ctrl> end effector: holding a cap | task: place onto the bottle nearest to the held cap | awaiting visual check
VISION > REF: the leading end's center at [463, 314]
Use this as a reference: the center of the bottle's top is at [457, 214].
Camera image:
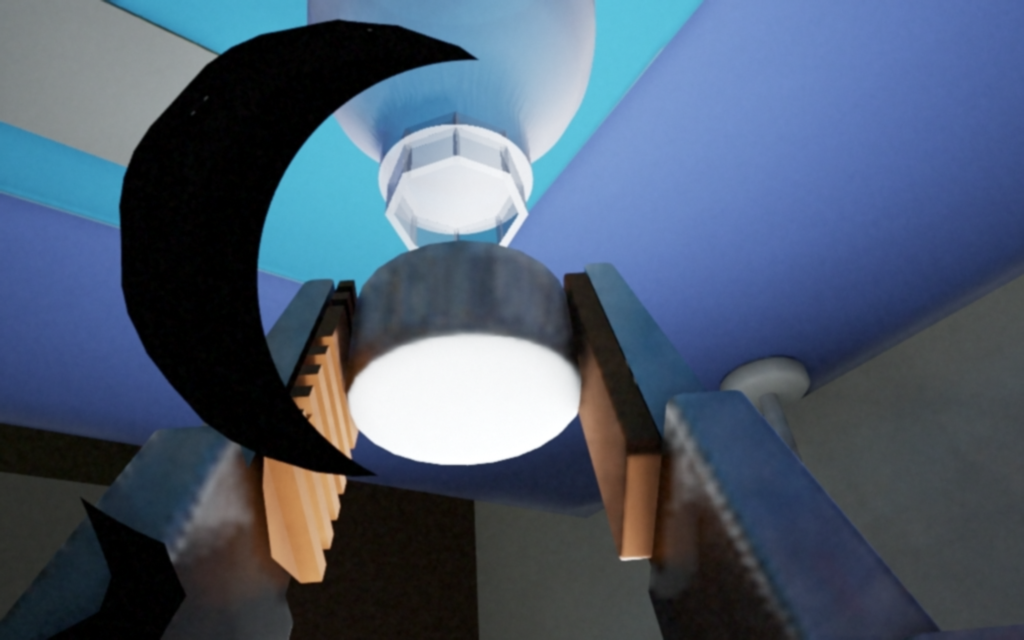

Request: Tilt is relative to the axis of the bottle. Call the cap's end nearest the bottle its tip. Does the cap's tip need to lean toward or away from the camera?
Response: It needs to lean toward the camera.
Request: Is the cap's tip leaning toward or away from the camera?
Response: It's leaning away from the camera.
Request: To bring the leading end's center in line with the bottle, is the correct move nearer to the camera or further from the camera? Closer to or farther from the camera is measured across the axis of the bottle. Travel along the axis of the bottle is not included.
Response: further
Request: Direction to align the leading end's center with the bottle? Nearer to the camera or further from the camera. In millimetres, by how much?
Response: further, 5.2 mm
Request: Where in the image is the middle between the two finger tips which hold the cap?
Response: [464, 322]
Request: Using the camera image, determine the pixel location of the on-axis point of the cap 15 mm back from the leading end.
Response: [466, 403]
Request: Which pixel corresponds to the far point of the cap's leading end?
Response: [464, 376]
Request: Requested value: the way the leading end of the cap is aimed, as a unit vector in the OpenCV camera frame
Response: [-0.08, -0.75, 0.65]
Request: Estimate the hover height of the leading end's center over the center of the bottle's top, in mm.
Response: 26.3 mm
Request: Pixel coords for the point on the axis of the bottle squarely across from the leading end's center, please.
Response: [460, 336]
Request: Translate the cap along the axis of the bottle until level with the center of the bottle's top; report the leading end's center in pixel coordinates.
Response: [459, 191]
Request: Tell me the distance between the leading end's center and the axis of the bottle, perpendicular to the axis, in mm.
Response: 5.3 mm
